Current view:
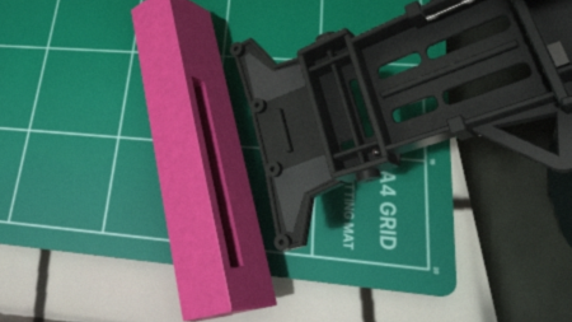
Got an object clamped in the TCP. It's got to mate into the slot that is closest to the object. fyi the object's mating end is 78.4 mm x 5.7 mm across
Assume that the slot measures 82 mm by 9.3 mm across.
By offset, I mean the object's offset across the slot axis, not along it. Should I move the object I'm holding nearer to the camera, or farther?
I should move it farther.
